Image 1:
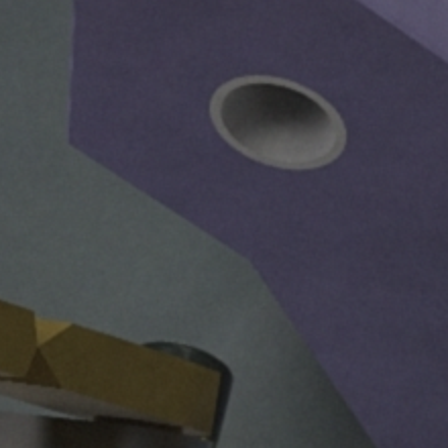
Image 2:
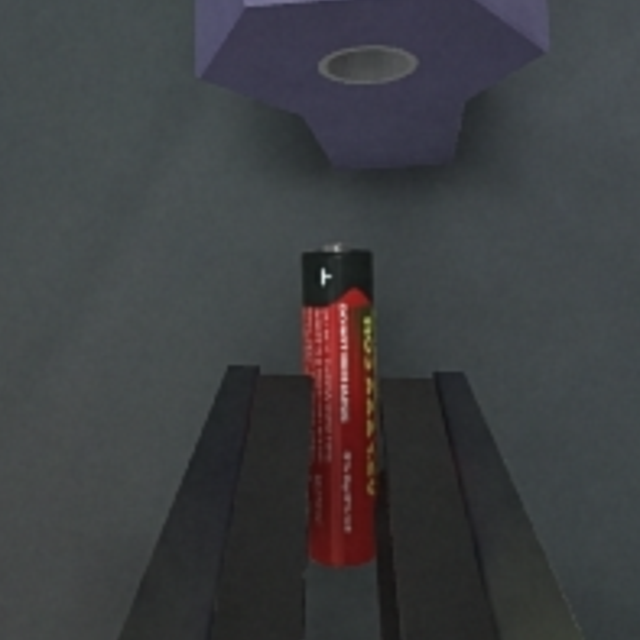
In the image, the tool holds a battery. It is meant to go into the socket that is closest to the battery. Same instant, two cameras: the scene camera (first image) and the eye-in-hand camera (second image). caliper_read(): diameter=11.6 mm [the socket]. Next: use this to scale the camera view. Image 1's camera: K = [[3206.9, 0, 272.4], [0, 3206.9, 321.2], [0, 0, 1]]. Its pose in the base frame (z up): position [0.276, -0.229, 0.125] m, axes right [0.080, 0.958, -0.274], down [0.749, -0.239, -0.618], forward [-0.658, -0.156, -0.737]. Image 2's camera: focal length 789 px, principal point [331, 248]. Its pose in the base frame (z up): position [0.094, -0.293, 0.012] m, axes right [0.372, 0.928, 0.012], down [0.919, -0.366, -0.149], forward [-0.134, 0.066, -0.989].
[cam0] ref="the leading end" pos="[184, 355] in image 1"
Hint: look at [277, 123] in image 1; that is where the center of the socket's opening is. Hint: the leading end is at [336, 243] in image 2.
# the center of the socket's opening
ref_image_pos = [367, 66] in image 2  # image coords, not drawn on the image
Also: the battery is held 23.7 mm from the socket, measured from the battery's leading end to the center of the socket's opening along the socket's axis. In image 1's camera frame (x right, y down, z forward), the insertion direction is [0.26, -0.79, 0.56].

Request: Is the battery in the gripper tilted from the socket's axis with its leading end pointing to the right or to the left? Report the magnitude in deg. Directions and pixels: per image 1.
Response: 4° left
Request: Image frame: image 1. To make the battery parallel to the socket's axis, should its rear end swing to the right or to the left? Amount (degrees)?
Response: 4° left
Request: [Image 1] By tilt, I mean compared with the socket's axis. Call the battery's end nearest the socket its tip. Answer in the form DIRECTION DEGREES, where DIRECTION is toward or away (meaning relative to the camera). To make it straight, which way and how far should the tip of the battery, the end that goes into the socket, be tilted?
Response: away 9
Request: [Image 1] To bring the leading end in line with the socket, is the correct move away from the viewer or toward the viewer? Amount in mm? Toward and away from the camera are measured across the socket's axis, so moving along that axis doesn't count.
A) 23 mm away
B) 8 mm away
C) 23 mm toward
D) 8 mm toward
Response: D
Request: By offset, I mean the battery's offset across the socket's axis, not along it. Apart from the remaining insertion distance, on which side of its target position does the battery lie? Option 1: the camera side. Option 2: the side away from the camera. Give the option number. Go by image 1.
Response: 2
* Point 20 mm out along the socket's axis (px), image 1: [222, 284]
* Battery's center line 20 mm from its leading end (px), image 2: [339, 384]
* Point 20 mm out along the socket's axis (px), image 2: [372, 208]
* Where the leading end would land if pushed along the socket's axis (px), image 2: [332, 83]
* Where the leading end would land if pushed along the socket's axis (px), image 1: [249, 165]
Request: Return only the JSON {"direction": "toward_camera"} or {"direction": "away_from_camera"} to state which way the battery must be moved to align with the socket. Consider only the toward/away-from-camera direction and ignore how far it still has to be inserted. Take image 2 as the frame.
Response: {"direction": "toward_camera"}
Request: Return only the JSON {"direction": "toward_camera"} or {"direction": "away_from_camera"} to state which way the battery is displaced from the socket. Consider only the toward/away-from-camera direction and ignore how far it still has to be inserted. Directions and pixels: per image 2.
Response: {"direction": "away_from_camera"}
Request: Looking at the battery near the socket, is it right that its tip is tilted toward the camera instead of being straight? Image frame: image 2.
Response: Yes
